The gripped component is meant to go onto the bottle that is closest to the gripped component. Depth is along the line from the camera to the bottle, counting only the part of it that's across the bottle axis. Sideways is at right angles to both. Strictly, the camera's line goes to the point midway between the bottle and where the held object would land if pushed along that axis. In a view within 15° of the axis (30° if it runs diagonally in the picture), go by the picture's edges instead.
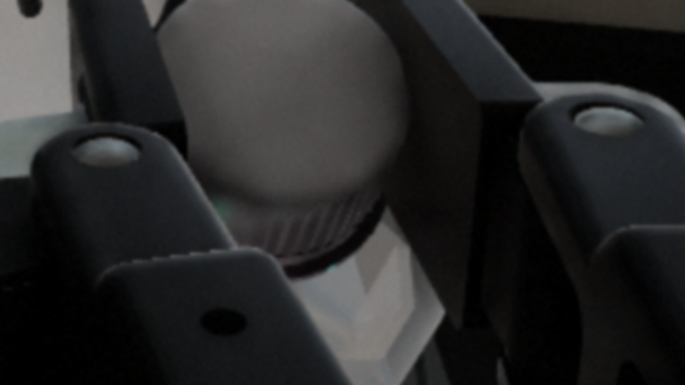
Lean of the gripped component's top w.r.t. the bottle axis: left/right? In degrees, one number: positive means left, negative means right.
4
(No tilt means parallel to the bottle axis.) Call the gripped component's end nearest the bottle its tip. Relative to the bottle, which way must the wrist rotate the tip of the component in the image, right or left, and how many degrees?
Left, 4 degrees
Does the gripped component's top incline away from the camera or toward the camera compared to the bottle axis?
toward
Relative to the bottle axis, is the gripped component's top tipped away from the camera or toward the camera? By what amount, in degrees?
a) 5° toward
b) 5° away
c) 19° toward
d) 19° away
c
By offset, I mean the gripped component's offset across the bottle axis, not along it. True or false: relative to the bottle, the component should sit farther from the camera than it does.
False
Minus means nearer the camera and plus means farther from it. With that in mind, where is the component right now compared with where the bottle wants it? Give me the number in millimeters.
+1.0 mm
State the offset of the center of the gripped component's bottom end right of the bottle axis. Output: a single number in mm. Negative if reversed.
-9.9
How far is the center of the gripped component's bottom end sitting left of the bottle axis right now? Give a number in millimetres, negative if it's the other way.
9.9
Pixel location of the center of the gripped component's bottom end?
[254, 164]
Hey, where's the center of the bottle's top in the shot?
[318, 255]
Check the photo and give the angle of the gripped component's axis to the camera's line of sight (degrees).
30°
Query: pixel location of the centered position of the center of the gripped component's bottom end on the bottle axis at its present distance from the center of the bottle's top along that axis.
[340, 214]
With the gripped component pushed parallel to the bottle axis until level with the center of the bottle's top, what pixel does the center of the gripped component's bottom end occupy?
[235, 205]
